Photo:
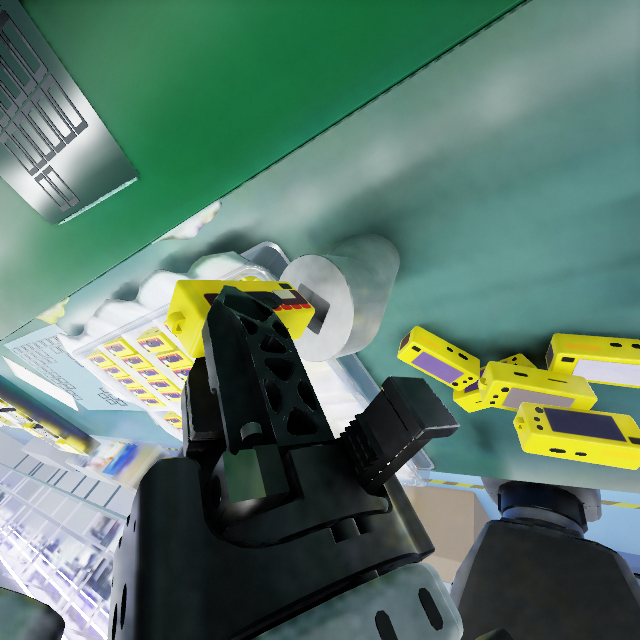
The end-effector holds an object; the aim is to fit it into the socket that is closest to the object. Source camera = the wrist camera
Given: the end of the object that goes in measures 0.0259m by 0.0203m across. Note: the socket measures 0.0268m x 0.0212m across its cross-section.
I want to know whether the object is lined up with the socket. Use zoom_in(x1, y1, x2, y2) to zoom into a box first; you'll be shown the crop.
zoom_in(130, 190, 400, 460)
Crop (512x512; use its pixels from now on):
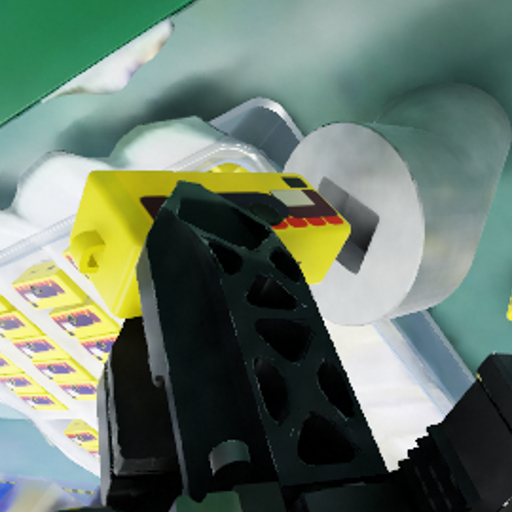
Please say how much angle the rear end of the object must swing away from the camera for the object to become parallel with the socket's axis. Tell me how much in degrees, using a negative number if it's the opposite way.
1.5
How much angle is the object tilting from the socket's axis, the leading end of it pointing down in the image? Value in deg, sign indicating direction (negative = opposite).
0.2
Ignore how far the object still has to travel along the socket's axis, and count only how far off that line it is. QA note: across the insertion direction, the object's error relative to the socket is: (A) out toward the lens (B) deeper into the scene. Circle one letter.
A
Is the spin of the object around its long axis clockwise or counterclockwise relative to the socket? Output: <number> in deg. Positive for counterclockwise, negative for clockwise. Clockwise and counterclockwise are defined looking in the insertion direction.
-8.9
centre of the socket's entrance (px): (339, 225)
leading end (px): (312, 227)
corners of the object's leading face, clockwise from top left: (301, 171), (356, 228), (324, 284), (274, 226)
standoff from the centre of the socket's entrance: 18 mm
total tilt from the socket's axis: 1.5 deg
